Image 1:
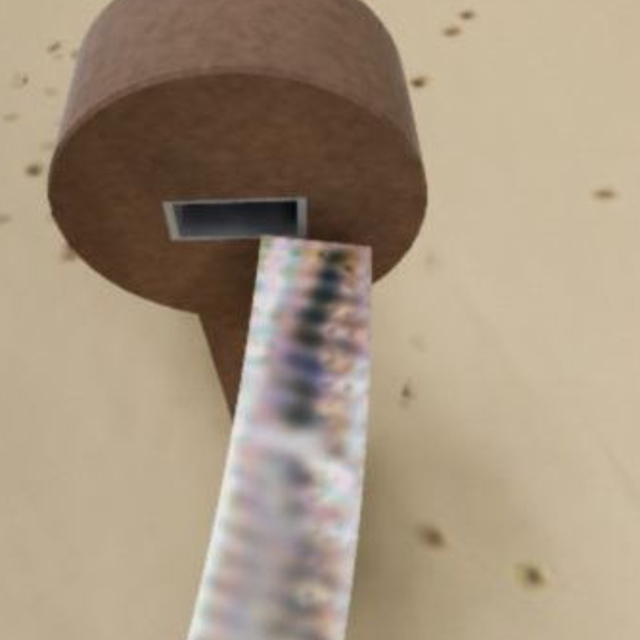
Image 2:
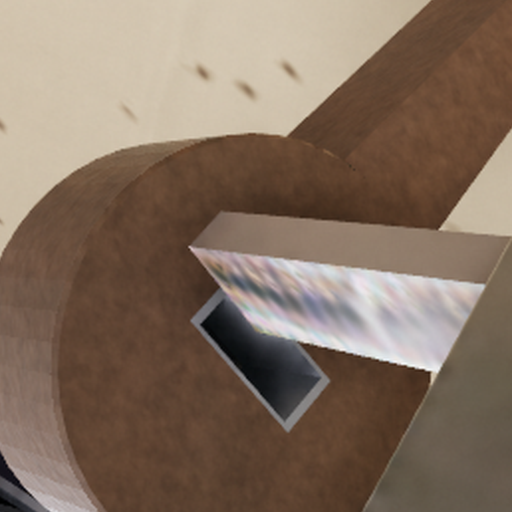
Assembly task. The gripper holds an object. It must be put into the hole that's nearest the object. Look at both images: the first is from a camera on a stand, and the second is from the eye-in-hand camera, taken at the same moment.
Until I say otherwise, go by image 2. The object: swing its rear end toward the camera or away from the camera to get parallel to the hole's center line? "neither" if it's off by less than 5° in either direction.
neither
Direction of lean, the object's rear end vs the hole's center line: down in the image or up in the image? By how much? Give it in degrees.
3.7° down
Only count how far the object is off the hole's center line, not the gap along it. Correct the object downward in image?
Yes
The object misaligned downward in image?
No
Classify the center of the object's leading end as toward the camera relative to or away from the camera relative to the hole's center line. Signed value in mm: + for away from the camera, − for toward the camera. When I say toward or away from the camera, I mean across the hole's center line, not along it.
-5
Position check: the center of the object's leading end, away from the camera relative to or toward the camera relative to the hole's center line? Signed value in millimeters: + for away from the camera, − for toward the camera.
-5
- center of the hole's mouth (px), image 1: (236, 219)
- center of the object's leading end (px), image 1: (316, 248)
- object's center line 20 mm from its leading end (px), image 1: (300, 418)
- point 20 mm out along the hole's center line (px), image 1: (225, 386)
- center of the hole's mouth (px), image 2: (262, 351)
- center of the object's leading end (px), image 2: (234, 271)
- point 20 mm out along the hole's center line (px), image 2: (381, 366)
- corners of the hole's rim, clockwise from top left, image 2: (239, 280), (321, 377), (284, 422), (199, 324)
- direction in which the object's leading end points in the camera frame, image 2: [-0.63, 0.00, 0.78]
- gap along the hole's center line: 3 mm
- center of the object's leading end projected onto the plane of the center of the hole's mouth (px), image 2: (221, 271)
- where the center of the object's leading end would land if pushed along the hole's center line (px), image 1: (316, 229)
